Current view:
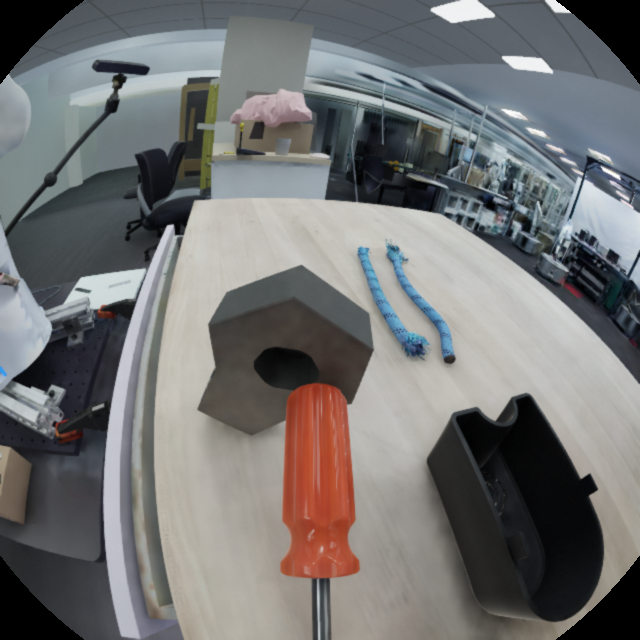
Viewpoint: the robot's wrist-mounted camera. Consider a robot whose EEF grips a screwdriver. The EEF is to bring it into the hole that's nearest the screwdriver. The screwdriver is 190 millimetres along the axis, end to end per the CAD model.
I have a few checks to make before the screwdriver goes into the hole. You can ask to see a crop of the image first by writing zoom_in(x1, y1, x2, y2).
zoom_in(150, 270, 490, 610)
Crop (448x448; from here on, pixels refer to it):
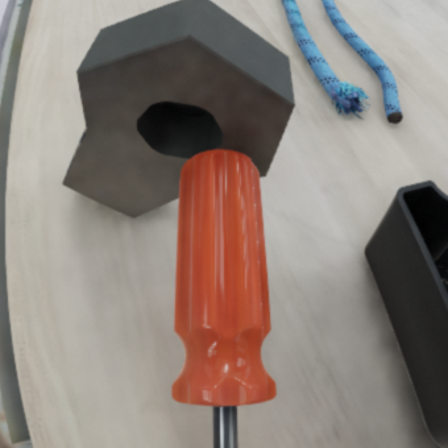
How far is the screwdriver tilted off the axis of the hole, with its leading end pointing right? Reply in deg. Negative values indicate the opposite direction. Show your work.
Leading end at (219, 165)
50 mm back along its center line: (221, 295)
If it were straight, that would be at (208, 292)
The difference has a component of 14.4 px right
At about 3.23 px/mm, that's 14.4 / 3.23 = 4.5 mm
Its tail end leans asin(4.5 / 50) = 5° that way, so its leading end points left
Final answer: -5
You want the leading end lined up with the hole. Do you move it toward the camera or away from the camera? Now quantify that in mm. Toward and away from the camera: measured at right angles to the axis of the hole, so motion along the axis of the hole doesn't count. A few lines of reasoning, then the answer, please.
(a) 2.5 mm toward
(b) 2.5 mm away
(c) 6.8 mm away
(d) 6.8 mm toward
Leading end at (219, 165), hole at (179, 132)
Gap along the axis ≈ 7.7 mm
Pushed straight in, it lands at (220, 149)
Its miss has a component of 11.0 px away from the camera
Scale that way ≈ 1.61 px/mm
Offset = 11.0 / 1.61 = 6.8 mm
Final answer: d
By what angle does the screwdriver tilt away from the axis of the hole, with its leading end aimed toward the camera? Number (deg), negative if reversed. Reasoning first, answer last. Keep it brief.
Leading end at (219, 165)
50 mm back along its center line: (221, 295)
If it were straight, that would be at (208, 292)
The difference has a component of 2.7 px away from the camera
At about 0.85 px/mm, that's 2.7 / 0.85 = 3.2 mm
Its tail end leans asin(3.2 / 50) = 4° that way, so its leading end points toward the camera
Final answer: 4
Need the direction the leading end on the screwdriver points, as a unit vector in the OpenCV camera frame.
[-0.02, -0.68, 0.73]
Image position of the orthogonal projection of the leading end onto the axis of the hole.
(176, 148)
